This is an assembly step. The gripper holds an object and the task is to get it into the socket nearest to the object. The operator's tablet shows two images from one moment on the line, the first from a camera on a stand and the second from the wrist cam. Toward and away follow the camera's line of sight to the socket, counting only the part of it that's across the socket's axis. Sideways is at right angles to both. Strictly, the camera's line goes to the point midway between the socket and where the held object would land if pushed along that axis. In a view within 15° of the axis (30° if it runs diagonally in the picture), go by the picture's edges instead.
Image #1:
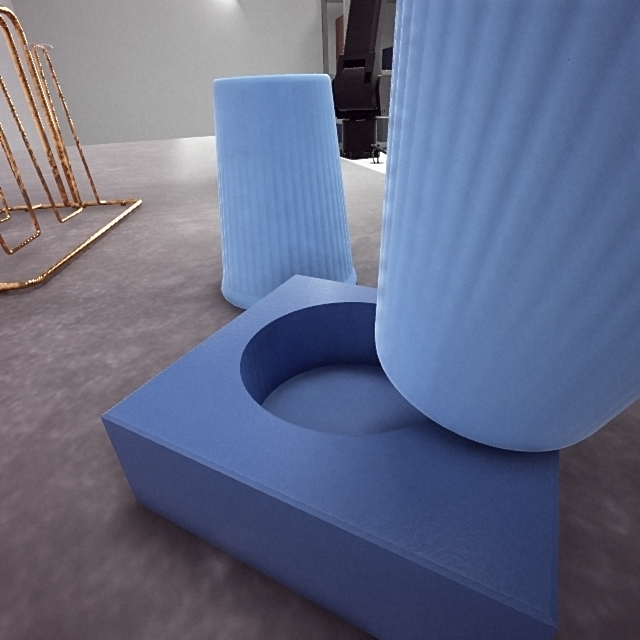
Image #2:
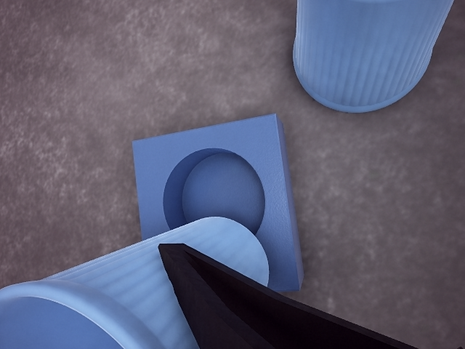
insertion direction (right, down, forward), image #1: [0.04, 0.87, 0.50]

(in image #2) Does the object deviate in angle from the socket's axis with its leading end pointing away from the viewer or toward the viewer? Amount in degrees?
9° toward

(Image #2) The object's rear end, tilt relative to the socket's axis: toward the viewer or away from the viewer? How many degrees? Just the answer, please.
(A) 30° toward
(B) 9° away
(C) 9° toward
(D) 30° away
B
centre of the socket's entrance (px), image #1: x=350, y=352
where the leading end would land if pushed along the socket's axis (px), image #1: x=479, y=375
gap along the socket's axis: 6.4 mm
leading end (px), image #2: x=221, y=263
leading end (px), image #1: x=483, y=355
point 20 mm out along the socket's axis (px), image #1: x=350, y=289
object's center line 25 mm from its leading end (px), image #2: x=201, y=285
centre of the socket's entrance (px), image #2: x=211, y=201

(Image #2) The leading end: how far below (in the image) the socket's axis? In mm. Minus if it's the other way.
+34.2

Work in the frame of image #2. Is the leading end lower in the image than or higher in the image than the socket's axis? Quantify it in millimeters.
34.2 mm lower
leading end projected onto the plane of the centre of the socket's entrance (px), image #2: x=225, y=261
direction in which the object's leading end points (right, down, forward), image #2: [0.36, -0.16, 0.92]

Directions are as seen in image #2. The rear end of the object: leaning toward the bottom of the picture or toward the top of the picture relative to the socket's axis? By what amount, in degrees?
9° down

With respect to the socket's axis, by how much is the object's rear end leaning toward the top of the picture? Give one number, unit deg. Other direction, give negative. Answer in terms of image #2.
-9
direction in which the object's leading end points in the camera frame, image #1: [-0.07, 0.75, 0.65]

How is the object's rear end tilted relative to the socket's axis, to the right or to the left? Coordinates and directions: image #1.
right

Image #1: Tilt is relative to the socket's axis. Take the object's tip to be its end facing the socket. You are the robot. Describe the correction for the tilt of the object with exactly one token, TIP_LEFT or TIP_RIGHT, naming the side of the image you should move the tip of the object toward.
TIP_RIGHT
